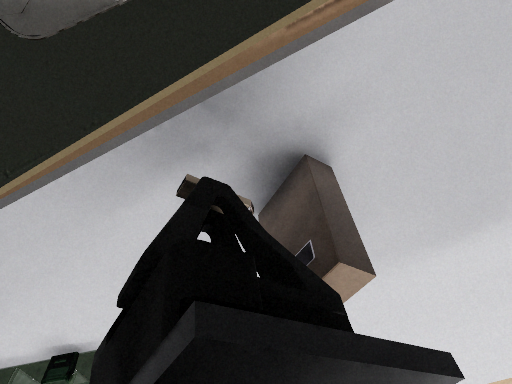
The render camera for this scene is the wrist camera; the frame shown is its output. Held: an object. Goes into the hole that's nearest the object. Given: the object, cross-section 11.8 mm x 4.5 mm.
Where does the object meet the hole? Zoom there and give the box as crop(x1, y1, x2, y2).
crop(140, 130, 340, 330)
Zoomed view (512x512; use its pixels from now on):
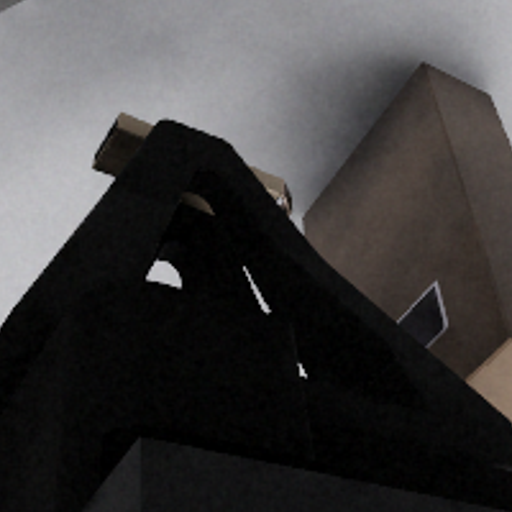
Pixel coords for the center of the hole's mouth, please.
[411, 334]
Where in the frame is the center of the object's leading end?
[285, 212]
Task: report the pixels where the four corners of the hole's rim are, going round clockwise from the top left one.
[434, 284], [445, 327], [389, 383], [382, 339]
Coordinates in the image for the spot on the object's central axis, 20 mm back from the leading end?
[193, 175]
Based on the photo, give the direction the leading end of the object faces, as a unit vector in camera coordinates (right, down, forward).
[0.85, 0.37, 0.37]
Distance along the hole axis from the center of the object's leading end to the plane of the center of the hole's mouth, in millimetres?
26.7 mm
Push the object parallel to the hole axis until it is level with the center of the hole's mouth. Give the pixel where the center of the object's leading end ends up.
[398, 256]
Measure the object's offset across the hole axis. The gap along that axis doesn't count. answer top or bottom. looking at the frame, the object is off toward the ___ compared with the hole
top
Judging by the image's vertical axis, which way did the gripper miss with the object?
Up
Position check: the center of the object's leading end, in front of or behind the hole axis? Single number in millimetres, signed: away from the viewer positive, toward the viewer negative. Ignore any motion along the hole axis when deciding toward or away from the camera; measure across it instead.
14.9
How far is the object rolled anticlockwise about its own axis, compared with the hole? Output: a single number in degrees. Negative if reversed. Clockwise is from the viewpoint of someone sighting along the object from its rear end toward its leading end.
-4.5
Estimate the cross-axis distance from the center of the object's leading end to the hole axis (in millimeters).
19.9
